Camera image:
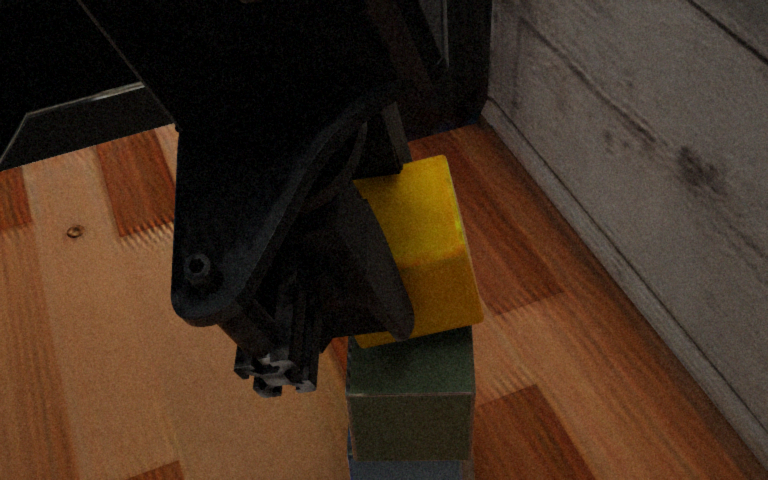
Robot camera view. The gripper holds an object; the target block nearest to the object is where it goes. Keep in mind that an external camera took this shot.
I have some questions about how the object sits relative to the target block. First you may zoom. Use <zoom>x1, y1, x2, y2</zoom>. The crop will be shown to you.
<zoom>260, 120, 620, 480</zoom>
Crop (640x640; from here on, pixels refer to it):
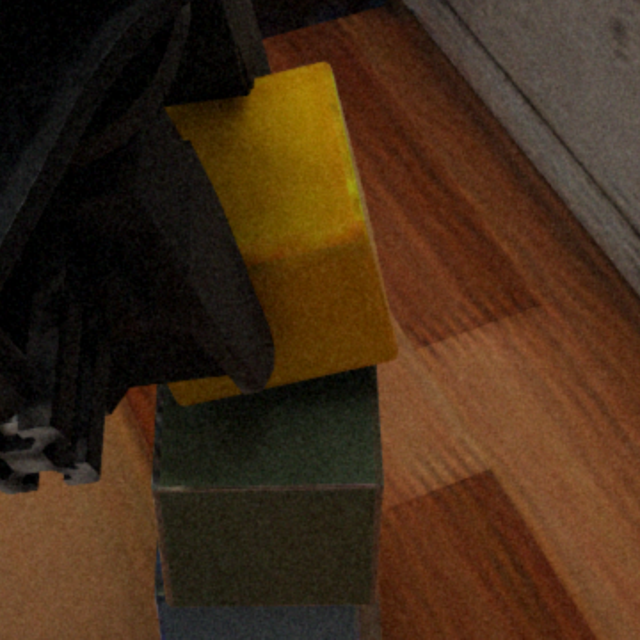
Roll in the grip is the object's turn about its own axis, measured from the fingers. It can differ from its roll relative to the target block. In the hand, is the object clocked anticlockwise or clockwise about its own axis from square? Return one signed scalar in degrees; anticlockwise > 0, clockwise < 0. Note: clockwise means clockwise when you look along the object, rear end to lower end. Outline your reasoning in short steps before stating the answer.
Across its lower end, its midline runs from [169, 323] to [382, 274]
Square in the fingers, that would run from [169, 310] to [384, 287]
So it's rolled about 8° anticlockwise
=> +8
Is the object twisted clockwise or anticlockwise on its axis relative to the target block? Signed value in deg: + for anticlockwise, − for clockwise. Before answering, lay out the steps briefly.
Across its lower end, its midline runs from [169, 323] to [382, 274]
Matched to the target block, that would run from [169, 312] to [383, 285]
So it's rolled about 7° anticlockwise
=> +7
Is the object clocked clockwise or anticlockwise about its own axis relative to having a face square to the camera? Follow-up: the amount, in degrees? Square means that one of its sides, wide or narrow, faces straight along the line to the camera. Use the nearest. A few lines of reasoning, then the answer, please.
Across its lower end, its midline runs from [169, 323] to [382, 274]
Square to the camera, that would run from [172, 337] to [378, 261]
So it's rolled about 9° clockwise
=> 9 degrees clockwise
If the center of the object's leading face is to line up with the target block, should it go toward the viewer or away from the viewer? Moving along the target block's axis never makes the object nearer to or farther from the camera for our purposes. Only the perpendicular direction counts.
Toward
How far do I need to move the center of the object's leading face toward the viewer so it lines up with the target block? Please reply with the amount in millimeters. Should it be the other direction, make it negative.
+11.1
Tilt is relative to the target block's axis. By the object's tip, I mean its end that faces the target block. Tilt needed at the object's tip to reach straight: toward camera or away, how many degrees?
Toward, 7°
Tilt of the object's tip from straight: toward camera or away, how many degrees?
Away, 7°
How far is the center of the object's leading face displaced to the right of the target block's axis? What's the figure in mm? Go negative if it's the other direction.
+1.5
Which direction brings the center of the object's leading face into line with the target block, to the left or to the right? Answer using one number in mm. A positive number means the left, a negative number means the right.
+1.5
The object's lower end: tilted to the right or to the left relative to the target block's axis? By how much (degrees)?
11 degrees right
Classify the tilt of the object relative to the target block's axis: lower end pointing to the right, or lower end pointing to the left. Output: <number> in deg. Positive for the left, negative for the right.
-11
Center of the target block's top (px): [266, 392]
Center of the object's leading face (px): [275, 299]
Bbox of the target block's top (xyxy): [148, 303, 386, 490]
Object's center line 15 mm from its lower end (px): [251, 235]
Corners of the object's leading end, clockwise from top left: [159, 239], [364, 191], [402, 364], [180, 413]
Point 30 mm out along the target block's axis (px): [261, 239]
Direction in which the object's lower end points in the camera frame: [0.22, 0.57, 0.79]
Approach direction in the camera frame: [0.04, 0.69, 0.73]
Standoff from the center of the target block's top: 5.9 mm
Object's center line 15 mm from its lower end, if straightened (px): [273, 222]
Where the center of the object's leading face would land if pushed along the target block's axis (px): [275, 326]
